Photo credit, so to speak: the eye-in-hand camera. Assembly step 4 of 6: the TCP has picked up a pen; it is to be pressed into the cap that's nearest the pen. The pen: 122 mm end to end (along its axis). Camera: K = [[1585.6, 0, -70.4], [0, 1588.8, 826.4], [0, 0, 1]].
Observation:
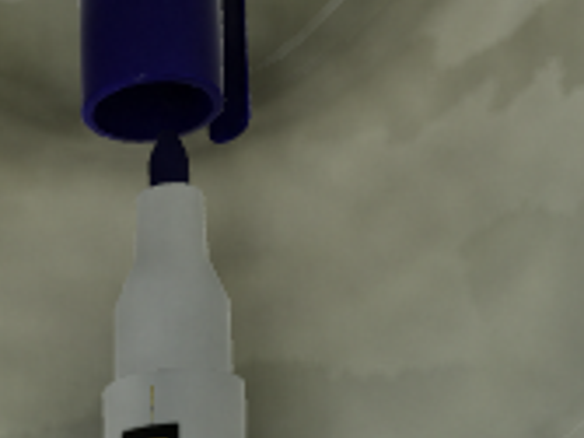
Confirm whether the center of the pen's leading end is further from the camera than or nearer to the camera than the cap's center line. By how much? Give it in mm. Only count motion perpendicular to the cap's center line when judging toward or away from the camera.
nearer, 2.3 mm
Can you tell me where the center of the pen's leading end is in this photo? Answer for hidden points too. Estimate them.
(167, 129)
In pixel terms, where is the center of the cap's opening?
(152, 111)
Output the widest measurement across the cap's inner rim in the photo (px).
121 px
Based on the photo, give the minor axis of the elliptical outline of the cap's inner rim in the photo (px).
56 px
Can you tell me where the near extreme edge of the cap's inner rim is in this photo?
(151, 81)
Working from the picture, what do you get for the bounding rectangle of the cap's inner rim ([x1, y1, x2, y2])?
[92, 81, 212, 138]
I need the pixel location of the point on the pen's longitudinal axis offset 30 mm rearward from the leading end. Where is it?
(173, 403)
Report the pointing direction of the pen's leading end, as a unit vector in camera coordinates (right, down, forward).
[-0.02, -1.00, 0.03]
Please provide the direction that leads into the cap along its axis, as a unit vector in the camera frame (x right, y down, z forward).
[-0.02, -1.00, 0.03]
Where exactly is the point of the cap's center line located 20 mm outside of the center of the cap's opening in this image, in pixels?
(157, 291)
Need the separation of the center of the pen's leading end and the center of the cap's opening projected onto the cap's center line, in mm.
3.2 mm
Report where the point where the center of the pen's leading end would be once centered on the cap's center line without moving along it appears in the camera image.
(153, 140)
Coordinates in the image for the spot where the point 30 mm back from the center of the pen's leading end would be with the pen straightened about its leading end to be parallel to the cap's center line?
(175, 403)
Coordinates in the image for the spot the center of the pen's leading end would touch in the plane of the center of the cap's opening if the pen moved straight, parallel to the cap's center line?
(167, 99)
